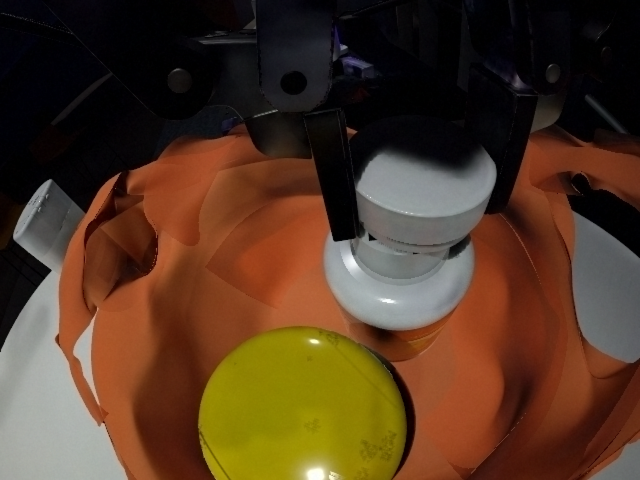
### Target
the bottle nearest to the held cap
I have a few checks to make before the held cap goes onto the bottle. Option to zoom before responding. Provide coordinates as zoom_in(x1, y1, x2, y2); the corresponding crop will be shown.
zoom_in(270, 120, 520, 370)
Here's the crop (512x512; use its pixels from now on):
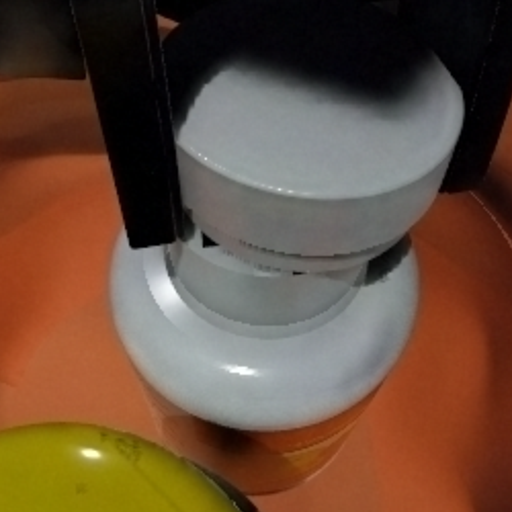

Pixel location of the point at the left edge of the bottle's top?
(158, 171)

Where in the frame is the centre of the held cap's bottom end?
(299, 161)

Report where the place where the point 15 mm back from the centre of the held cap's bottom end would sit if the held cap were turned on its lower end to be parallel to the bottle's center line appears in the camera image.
(304, 79)

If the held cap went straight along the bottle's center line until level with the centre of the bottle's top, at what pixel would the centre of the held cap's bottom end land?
(298, 169)

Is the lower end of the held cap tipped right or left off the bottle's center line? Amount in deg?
left, 1 degree

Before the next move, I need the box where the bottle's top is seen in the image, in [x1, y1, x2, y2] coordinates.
[157, 103, 381, 276]

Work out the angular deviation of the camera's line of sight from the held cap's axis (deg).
43 degrees

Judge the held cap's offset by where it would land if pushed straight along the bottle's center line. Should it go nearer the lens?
Yes

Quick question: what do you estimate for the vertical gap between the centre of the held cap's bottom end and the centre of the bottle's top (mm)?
2 mm

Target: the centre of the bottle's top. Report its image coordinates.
(269, 179)

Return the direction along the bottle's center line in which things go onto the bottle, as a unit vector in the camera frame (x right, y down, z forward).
[0.20, 0.56, 0.80]
